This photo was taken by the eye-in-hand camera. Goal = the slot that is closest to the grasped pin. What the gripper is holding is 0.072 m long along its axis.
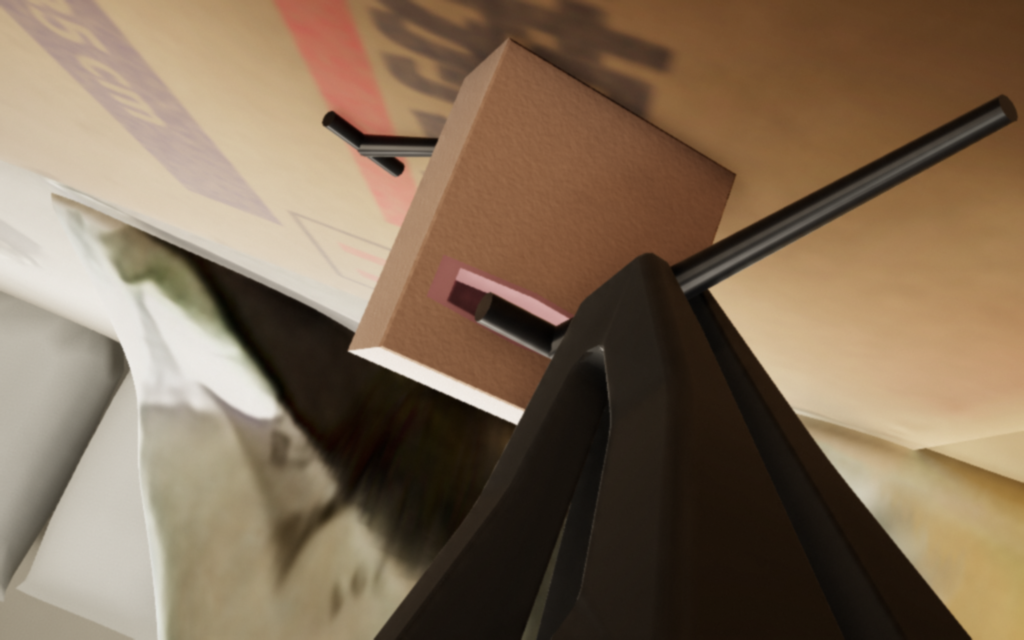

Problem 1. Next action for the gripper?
Swing the grasped pin's tail end 15 deg toward the bottom of the picture and 13 deg toward the viewer, pivoting on its leading end. Move the grasped pin 0.0058 m toward the top of the picture and 0.0075 m away from the viewer. Then push it straight in.
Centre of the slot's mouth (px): (525, 319)
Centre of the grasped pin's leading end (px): (551, 350)
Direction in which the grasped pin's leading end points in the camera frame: [-0.53, 0.33, 0.78]
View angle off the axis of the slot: 24 deg
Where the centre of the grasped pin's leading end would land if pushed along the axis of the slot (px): (491, 355)
